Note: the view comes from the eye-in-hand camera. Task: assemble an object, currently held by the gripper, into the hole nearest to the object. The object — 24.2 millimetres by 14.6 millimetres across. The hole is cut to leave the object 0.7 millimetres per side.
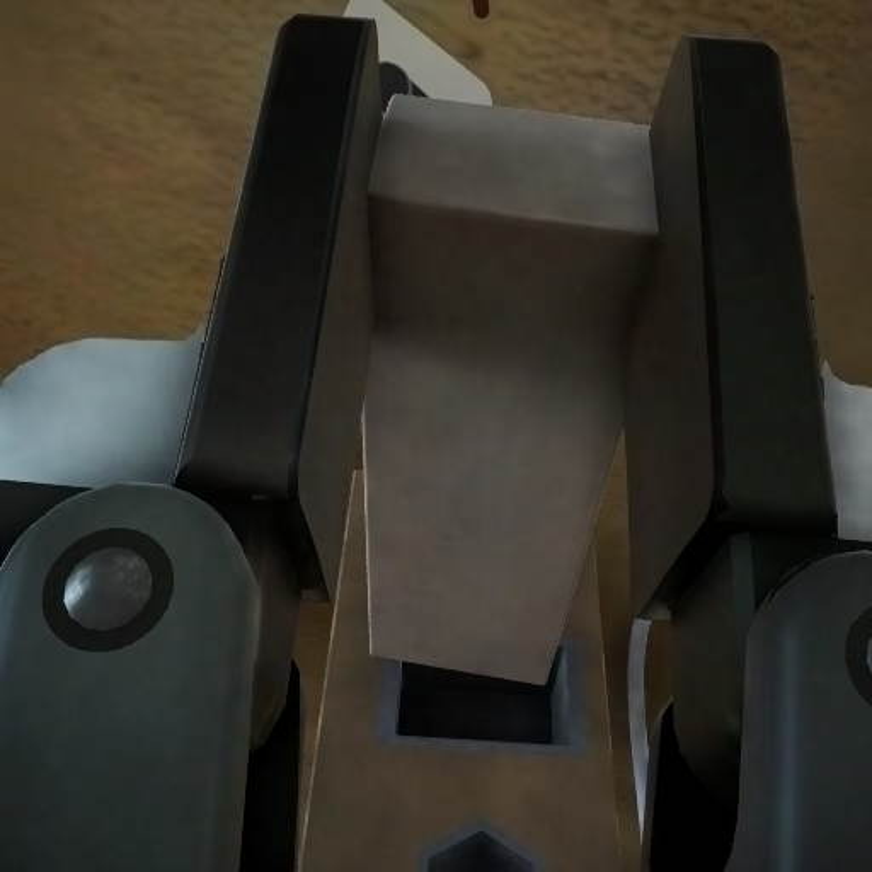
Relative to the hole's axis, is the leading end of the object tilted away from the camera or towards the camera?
Away

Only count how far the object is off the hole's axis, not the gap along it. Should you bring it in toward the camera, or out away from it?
In toward the camera

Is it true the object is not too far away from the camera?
No

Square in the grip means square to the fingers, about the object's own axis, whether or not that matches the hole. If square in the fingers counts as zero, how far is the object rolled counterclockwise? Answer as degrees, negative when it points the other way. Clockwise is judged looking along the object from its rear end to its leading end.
-5

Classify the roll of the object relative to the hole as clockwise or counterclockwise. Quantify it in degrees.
Clockwise, 7°

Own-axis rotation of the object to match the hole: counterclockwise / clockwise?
Counterclockwise

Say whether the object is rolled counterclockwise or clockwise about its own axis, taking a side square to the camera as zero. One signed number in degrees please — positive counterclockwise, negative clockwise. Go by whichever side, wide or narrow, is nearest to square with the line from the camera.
-2
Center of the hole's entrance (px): (483, 689)
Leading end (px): (464, 624)
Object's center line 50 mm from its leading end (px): (497, 379)
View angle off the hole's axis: 27°
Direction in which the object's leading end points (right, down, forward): [-0.04, 0.64, 0.77]
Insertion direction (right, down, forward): [-0.04, 0.67, 0.74]
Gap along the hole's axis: 14.7 mm
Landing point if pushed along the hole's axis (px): (458, 673)
